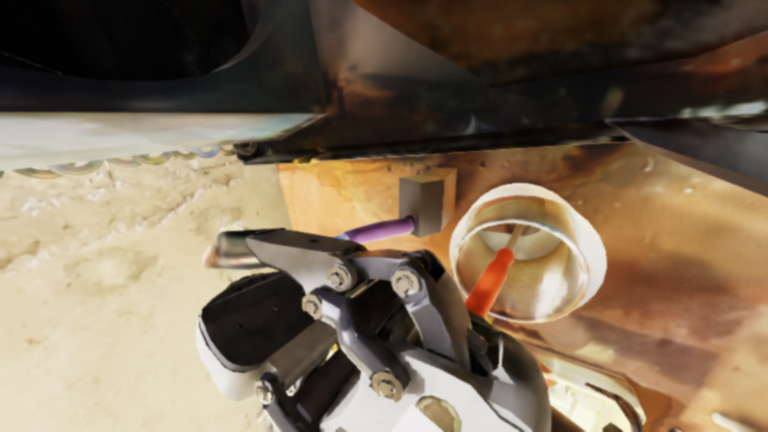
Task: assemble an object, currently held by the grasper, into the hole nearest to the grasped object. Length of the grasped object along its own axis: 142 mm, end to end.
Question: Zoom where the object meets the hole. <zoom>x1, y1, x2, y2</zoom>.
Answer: <zoom>340, 170, 440, 270</zoom>
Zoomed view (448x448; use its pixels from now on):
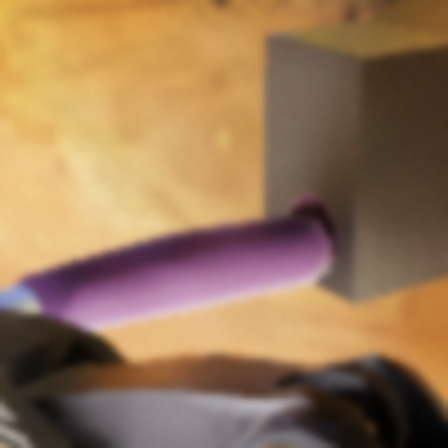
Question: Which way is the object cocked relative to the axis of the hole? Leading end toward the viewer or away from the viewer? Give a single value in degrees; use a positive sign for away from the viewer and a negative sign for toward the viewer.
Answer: 17
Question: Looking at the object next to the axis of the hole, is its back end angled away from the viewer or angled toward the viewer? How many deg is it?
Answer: 17° toward
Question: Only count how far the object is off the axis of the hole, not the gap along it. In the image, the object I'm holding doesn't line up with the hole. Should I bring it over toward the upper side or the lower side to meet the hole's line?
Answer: upper
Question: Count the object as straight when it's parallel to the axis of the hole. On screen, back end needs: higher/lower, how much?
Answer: Lower, 3°
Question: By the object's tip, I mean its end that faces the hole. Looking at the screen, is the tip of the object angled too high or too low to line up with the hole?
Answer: Too low
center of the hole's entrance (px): (312,231)
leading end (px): (303,249)
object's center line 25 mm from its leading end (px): (213,265)
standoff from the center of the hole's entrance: 3 mm
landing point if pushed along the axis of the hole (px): (316,246)
